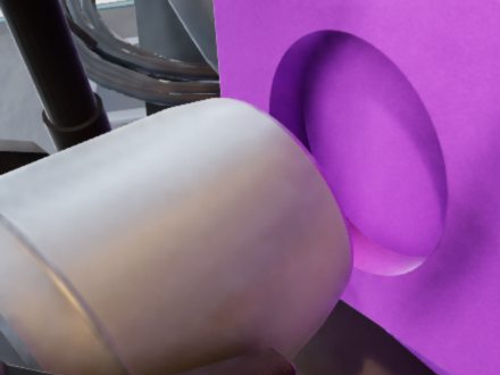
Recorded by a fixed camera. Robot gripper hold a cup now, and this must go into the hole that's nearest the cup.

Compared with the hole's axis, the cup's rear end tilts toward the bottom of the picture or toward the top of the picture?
Down

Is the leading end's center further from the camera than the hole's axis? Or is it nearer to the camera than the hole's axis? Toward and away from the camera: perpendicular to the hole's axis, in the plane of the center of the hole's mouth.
Further

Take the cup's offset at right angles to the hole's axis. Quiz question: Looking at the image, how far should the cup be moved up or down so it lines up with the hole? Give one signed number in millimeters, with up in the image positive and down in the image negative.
+2 mm

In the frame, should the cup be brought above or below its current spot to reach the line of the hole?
Above

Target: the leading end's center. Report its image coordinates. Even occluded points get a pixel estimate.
(266, 203)

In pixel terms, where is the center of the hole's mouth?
(348, 157)

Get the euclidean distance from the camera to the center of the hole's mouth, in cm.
20.0 cm

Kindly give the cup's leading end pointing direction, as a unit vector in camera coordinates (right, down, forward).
[0.69, -0.50, 0.52]

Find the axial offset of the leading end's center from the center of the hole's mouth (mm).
27 mm

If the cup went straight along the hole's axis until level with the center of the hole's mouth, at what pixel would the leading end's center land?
(347, 167)
